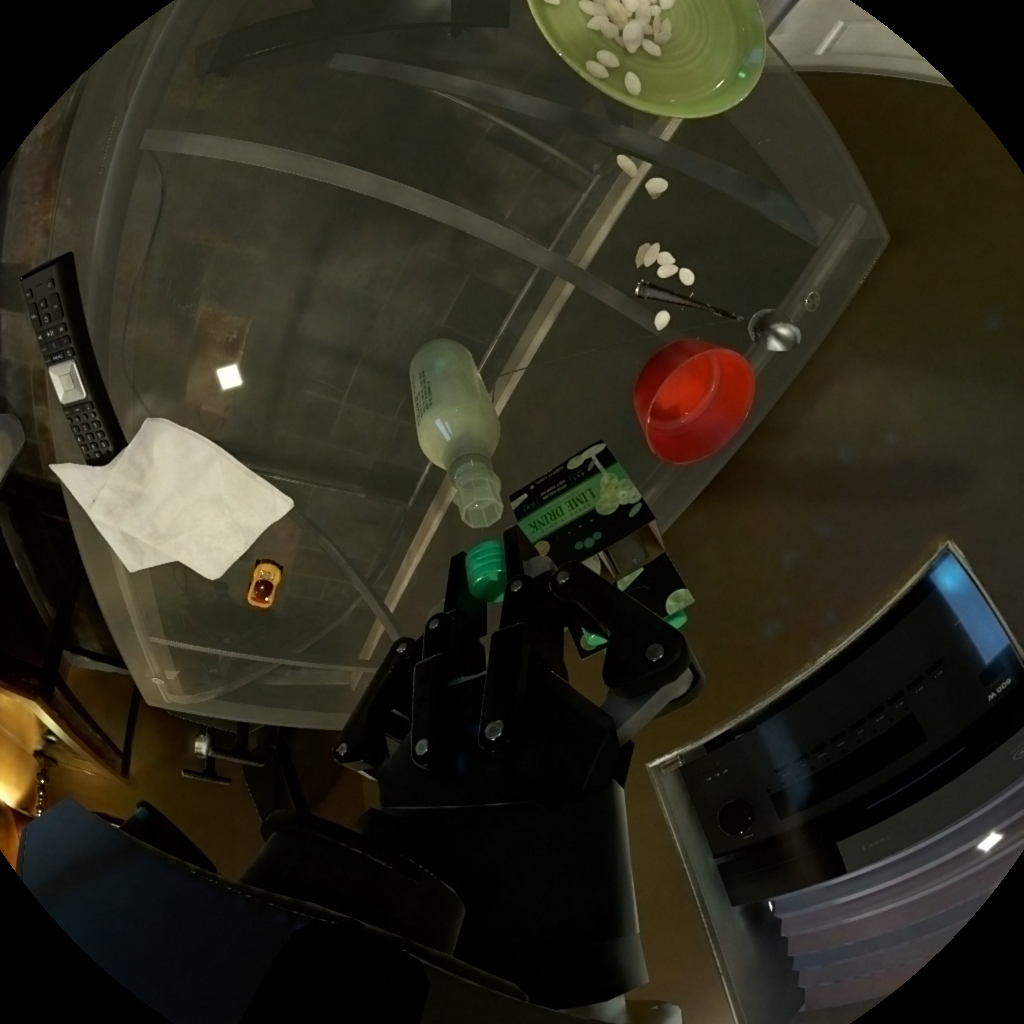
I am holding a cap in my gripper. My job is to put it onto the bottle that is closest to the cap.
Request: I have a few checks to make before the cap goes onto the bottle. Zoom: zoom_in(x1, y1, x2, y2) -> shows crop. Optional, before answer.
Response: zoom_in(410, 460, 550, 600)
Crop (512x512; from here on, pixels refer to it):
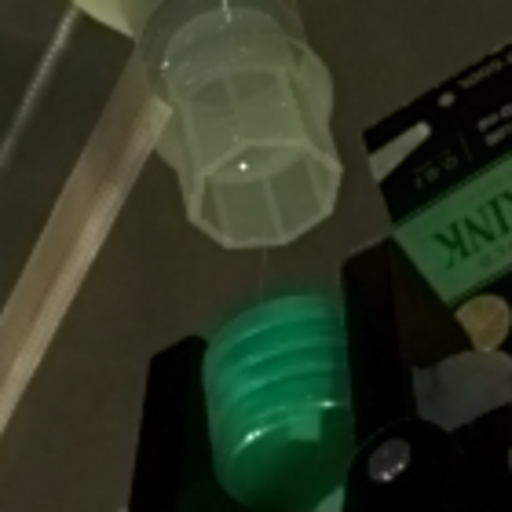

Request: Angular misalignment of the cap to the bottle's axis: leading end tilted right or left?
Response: right

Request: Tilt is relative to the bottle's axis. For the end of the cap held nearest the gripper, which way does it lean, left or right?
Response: left

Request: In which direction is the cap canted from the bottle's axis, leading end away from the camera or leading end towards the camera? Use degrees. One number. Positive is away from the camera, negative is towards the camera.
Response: 0

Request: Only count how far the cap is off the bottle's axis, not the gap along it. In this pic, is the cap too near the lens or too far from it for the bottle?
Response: Too far
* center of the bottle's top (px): [265, 194]
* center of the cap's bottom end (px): [303, 355]
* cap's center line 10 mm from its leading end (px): [313, 419]
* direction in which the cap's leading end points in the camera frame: [-0.15, -0.71, 0.68]
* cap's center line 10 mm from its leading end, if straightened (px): [320, 417]
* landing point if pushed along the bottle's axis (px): [278, 271]
